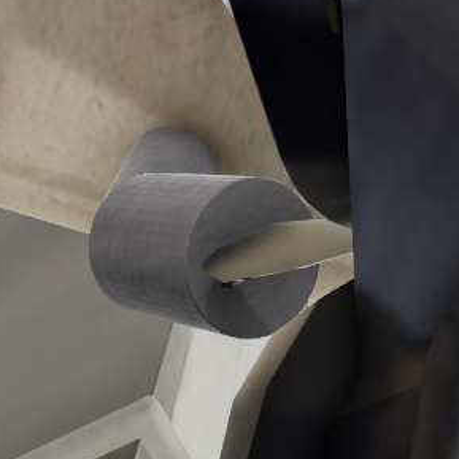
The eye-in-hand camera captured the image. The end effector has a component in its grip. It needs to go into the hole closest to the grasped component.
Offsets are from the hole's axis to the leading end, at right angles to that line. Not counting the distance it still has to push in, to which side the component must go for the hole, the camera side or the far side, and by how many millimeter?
To the far side, 12 mm.

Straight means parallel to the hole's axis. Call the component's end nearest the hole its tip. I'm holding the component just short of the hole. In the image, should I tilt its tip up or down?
Up

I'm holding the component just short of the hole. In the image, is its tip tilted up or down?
Down
